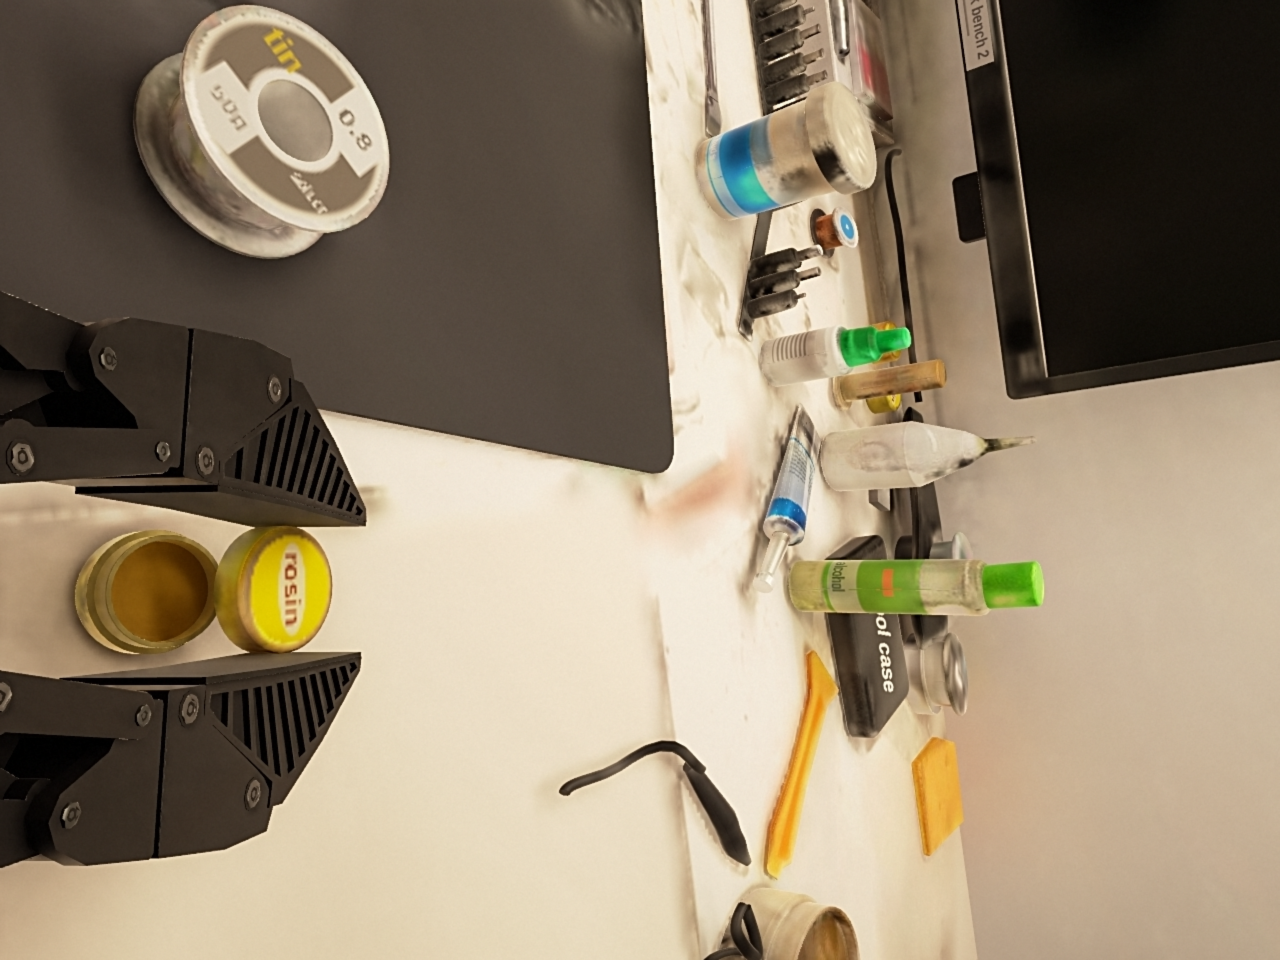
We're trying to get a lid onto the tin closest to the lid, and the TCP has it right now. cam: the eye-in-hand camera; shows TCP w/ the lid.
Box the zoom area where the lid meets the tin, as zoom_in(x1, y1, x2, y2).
zoom_in(20, 400, 380, 760)
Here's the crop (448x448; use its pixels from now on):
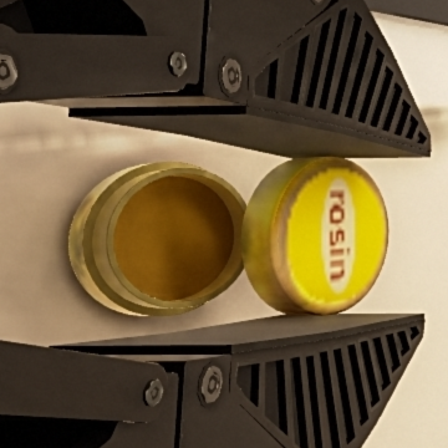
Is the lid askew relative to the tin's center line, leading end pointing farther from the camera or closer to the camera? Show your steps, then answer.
If it were straight, the lid would be seen about 28° from end-on
It's seen about 46° from end-on
Its rear end leans 46 - 28 = 18° farther from the camera, so its leading end points closer to the camera
=> Closer
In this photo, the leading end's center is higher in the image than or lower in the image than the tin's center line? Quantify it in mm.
1.0 mm lower
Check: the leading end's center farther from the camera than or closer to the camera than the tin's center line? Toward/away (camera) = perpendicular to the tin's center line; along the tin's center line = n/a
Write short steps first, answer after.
Leading end at [304, 235], tin at [184, 237]
Gap along the axis ≈ 17.8 mm
Pushed straight on, it lands at [259, 238]
Its miss has a component of 75.2 px farther from the camera
Scale that way ≈ 5.21 px/mm
Offset = 75.2 / 5.21 = 14.4 mm
=> Farther
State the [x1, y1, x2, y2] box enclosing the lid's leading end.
[241, 158, 360, 315]
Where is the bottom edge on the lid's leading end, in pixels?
[303, 314]
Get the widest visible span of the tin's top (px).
149
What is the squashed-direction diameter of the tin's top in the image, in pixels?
138
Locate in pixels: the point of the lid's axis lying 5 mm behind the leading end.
[325, 235]
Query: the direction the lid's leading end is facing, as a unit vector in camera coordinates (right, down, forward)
[-0.94, 0.06, 0.35]
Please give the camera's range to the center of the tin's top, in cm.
23.2 cm
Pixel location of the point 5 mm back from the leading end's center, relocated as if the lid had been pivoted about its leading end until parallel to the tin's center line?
[318, 235]
